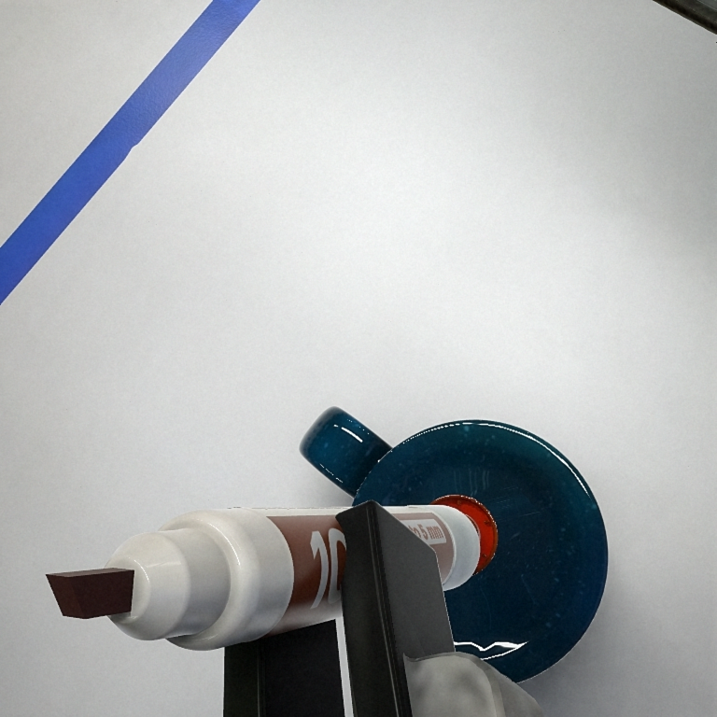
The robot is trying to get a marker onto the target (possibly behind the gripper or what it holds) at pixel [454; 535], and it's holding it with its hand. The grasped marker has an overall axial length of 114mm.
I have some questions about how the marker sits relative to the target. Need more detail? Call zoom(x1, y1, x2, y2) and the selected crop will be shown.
zoom(380, 470, 530, 620)
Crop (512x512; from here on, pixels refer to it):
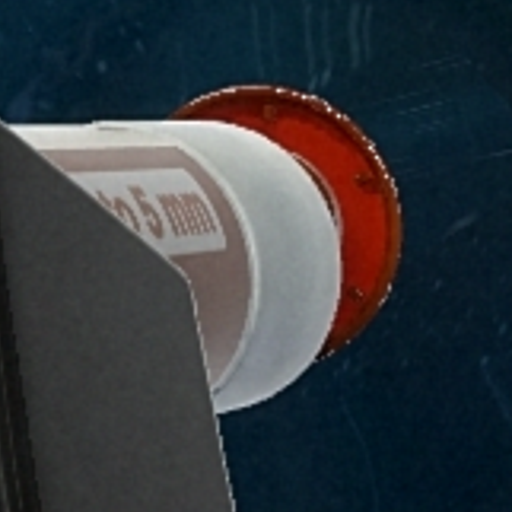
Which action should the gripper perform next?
Tilt the marker's tail end 16 deg right and 3 deg up in the image, pivoting on its leading end. Shift the marker 2.9 mm right and 2.5 mm up in the image. Then push it straight on.
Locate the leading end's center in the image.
[207, 264]
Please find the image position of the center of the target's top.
[255, 225]
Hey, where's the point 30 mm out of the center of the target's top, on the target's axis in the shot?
[228, 211]
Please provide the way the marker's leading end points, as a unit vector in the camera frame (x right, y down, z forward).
[0.42, 0.15, 0.89]
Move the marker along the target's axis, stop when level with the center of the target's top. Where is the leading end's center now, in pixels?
[211, 265]
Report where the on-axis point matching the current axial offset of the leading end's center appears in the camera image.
[252, 223]
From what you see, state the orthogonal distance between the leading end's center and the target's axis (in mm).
3.9
